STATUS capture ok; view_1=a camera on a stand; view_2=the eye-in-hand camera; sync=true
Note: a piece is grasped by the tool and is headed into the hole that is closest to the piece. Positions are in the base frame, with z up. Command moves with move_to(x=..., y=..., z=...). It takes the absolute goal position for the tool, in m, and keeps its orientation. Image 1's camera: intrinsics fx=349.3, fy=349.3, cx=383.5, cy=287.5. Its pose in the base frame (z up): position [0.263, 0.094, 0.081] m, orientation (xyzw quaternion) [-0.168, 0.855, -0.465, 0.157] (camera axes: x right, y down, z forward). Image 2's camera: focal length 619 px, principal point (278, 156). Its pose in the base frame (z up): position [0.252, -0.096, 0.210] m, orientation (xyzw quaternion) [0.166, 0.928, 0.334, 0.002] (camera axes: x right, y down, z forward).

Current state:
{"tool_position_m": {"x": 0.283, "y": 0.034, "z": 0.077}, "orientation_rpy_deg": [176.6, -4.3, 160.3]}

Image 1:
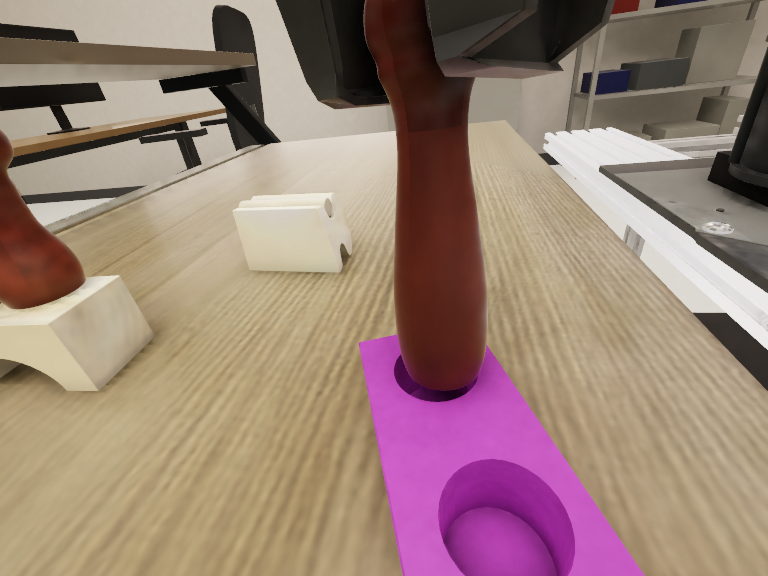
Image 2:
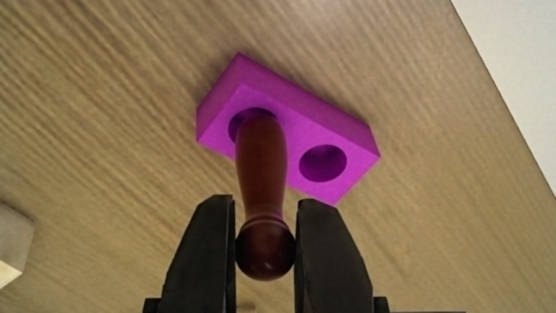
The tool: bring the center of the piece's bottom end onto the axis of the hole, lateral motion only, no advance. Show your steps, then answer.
Now at {"x": 0.283, "y": 0.034, "z": 0.077}
Move by {"x": 0.002, "y": -0.001, "z": 0.000}
x: 0.283 + 0.002 = 0.285
y: 0.034 - 0.001 = 0.033
z: 0.077 + 0.000 = 0.077
Final answer: move_to(x=0.285, y=0.033, z=0.077)
